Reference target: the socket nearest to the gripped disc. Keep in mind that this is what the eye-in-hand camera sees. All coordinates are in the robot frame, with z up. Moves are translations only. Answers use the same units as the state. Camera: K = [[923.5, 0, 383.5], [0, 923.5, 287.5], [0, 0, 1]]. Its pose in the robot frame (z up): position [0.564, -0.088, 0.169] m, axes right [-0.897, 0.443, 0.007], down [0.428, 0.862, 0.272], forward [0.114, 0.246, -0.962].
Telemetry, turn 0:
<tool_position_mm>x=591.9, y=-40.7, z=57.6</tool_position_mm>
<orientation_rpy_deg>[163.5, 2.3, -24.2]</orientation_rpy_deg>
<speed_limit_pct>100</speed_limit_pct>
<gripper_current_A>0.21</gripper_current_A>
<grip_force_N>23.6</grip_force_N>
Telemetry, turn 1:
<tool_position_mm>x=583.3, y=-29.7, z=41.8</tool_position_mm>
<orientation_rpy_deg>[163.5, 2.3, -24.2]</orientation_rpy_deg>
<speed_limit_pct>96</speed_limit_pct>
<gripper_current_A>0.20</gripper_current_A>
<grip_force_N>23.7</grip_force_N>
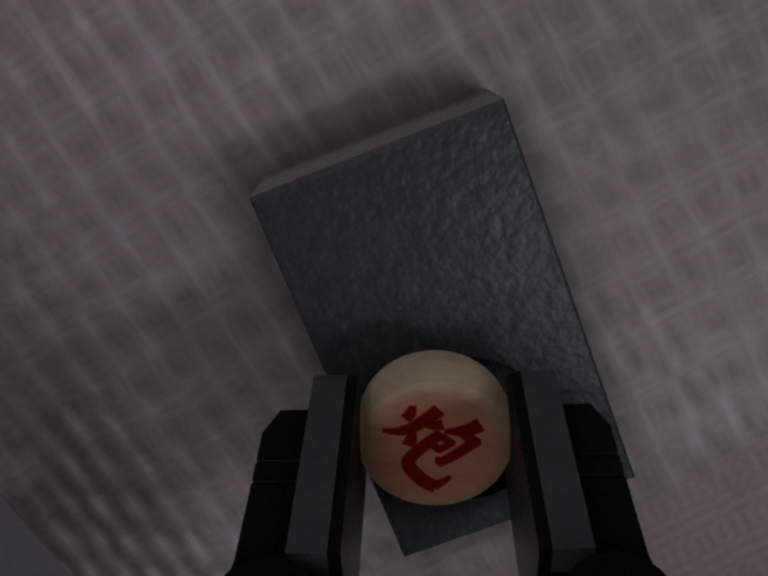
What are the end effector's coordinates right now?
x=583.3, y=-29.7, z=41.8
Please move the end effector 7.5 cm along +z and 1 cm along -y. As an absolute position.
x=583.3, y=-39.7, z=116.8
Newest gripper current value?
0.20 A
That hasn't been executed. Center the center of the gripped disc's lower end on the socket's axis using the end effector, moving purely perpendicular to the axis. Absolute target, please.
x=580.5, y=-20.6, z=41.8
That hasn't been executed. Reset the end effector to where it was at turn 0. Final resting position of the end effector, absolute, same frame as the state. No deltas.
x=591.9, y=-40.7, z=57.6
